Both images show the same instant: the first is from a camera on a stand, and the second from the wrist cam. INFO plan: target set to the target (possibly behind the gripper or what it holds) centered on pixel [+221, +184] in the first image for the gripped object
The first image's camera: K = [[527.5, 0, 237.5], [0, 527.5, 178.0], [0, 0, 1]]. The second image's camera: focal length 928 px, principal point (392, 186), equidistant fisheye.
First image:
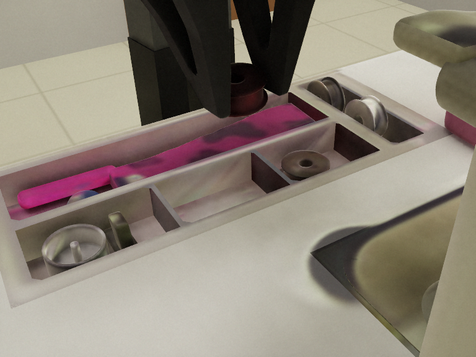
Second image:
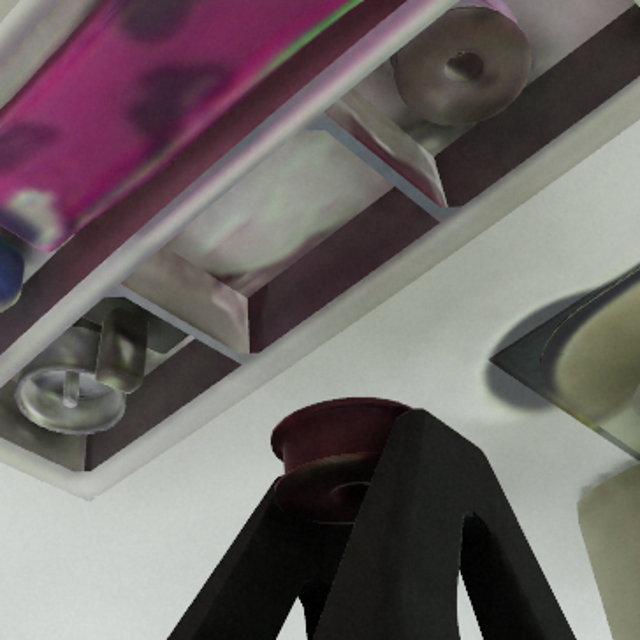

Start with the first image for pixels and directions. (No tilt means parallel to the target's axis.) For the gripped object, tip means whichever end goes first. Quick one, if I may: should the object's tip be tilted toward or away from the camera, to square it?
Toward
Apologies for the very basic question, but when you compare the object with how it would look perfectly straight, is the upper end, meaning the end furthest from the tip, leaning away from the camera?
No
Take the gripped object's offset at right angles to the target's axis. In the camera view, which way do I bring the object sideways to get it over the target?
To the left
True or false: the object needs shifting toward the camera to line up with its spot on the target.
False
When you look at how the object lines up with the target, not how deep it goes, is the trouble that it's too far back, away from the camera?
No
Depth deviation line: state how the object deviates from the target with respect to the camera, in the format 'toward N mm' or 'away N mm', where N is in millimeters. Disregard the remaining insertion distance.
toward 1.4 mm
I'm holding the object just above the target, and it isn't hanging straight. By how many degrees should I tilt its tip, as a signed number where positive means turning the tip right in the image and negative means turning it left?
-3°
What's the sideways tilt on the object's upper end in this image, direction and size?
Left, 3°
